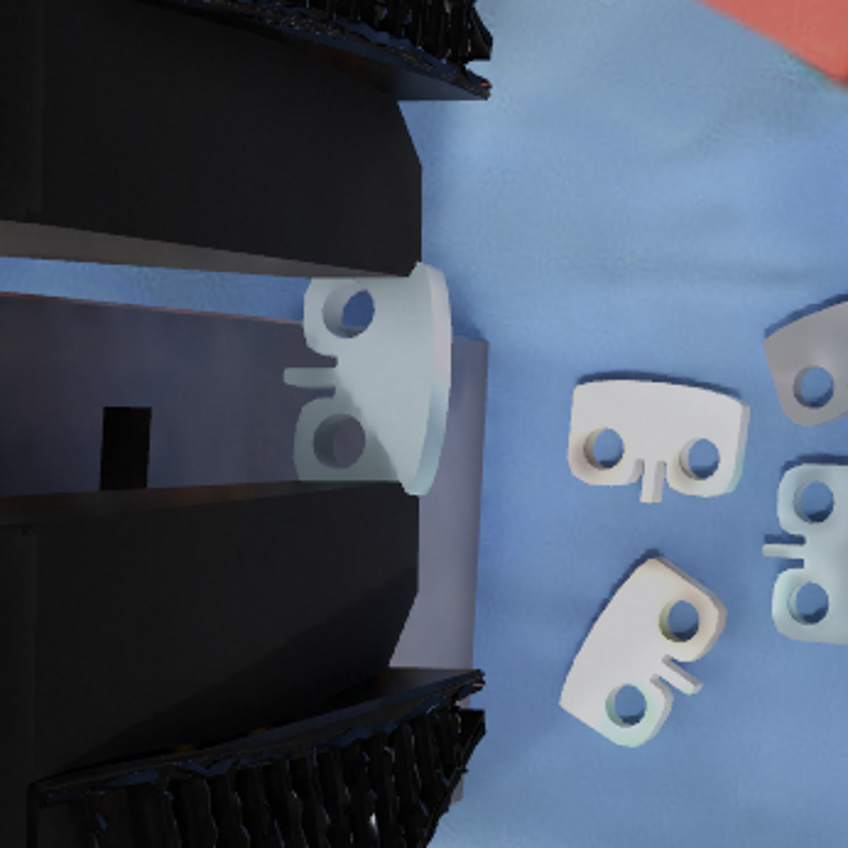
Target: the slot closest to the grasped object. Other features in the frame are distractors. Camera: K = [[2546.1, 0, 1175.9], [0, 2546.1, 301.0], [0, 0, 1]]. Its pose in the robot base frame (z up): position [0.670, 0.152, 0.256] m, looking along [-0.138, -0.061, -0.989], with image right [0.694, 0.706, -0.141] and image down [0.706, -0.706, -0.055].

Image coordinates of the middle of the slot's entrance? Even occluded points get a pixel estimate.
(120, 545)

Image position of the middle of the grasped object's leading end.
(293, 377)

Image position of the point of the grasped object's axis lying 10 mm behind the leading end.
(413, 378)

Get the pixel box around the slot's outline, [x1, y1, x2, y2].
[87, 406, 151, 688]

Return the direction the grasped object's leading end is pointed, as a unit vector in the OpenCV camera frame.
[-0.99, 0.00, 0.16]

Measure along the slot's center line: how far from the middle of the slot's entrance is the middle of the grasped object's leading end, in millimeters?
12 mm

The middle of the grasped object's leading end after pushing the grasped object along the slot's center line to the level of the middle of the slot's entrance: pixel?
(153, 372)

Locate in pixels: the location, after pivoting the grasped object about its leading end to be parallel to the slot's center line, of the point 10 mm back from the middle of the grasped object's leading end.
(414, 382)

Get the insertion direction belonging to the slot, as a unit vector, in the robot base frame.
[-0.73, -0.69, 0.00]

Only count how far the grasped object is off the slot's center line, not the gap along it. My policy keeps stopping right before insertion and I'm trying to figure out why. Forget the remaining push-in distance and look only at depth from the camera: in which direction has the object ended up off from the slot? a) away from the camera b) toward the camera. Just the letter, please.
a

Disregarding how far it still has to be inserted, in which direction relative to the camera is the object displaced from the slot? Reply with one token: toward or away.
away

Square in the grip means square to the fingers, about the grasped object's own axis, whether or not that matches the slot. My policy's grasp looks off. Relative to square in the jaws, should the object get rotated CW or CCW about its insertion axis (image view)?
CCW

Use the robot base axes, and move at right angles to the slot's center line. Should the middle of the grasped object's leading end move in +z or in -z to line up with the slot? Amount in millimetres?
+z, 3 mm

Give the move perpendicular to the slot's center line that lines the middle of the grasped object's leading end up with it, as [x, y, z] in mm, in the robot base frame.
[9.2, -9.8, 3.4]

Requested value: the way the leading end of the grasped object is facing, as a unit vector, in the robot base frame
[-0.71, -0.71, -0.02]

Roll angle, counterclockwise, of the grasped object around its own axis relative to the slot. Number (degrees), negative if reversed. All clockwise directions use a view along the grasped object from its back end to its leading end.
-6

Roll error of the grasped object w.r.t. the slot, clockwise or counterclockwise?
clockwise
